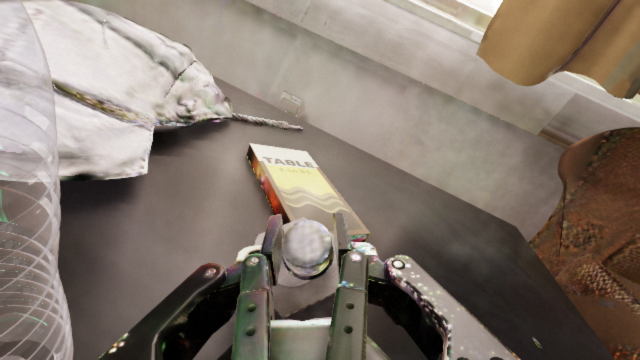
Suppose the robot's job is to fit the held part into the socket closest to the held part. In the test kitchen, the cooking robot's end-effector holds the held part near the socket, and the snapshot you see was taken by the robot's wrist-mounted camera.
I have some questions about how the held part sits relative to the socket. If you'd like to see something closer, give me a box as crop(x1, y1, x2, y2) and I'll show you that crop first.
crop(240, 190, 390, 340)
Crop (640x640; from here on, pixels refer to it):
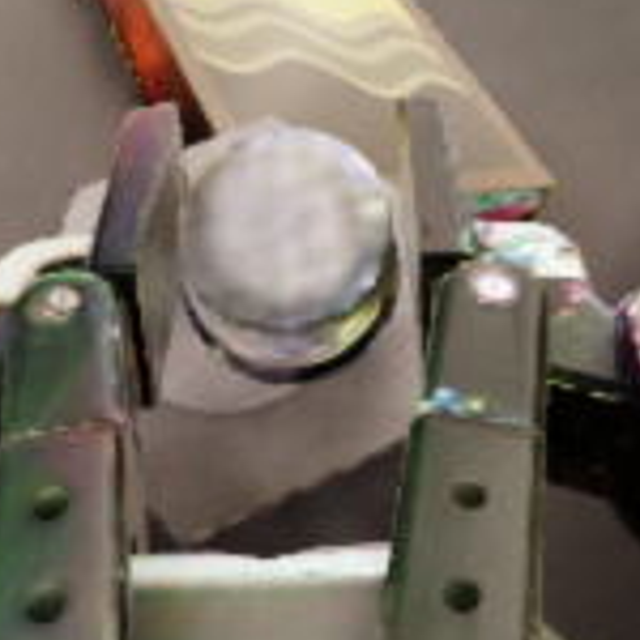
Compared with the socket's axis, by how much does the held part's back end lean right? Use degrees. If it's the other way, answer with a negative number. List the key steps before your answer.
Leading end at (291, 275)
10 mm back along its center line: (286, 247)
If it were straight, that would be at (284, 238)
The difference has a component of 0.1 px right
At about 7.14 px/mm, that's 0.1 / 7.14 = 0.0 mm
Its back end leans asin(0.0 / 10) = 0° that way
Answer: 0
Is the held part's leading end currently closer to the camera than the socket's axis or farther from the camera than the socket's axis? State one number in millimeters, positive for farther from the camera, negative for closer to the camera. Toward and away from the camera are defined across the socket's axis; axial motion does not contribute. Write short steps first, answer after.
Leading end at (291, 275), socket at (233, 299)
Gap along the axis ≈ 9.1 mm
Pushed straight in, it lands at (297, 305)
Its miss has a component of 22.6 px closer to the camera
Scale that way ≈ 5.89 px/mm
Offset = 22.6 / 5.89 = 3.8 mm
Answer: -3.8
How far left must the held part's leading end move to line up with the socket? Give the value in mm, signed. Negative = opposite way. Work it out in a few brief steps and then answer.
Leading end at (291, 275), socket at (233, 299)
Gap along the axis ≈ 9.1 mm
Pushed straight in, it lands at (297, 305)
Its miss has a component of 61.1 px right
Scale that way ≈ 6.58 px/mm
Offset = 61.1 / 6.58 = 9.3 mm
Answer: 9.3
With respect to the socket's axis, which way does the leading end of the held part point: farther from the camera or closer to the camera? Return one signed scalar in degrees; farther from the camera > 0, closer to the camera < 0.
8
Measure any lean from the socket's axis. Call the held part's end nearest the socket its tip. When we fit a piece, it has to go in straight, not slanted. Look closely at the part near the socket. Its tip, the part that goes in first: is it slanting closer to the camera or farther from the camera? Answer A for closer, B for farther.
B
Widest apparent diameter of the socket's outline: 232 px
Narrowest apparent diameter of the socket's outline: 203 px
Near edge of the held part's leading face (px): (318, 382)
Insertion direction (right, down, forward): [0.07, 0.71, 0.70]
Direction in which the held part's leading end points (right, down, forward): [0.03, 0.61, 0.79]
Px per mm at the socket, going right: 6.6
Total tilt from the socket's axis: 8 degrees
